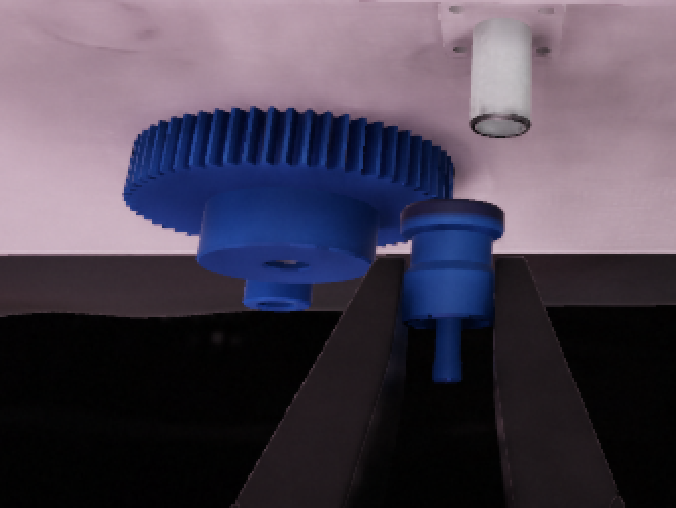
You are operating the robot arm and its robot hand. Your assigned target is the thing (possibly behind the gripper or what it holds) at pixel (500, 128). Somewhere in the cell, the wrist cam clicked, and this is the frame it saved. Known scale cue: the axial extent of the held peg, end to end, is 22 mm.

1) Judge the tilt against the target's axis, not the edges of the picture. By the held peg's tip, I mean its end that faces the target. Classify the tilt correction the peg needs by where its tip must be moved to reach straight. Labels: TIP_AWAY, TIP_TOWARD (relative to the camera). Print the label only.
TIP_AWAY
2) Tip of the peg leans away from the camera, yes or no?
No
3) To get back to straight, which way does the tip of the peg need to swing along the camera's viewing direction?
Away from the camera
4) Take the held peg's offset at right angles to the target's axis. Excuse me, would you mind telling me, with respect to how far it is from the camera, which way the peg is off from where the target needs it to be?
Too far from the camera
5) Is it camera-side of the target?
No.
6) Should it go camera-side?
Yes.
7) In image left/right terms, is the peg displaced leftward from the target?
Yes
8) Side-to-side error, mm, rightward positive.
-6 mm
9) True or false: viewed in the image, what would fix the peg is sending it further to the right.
True
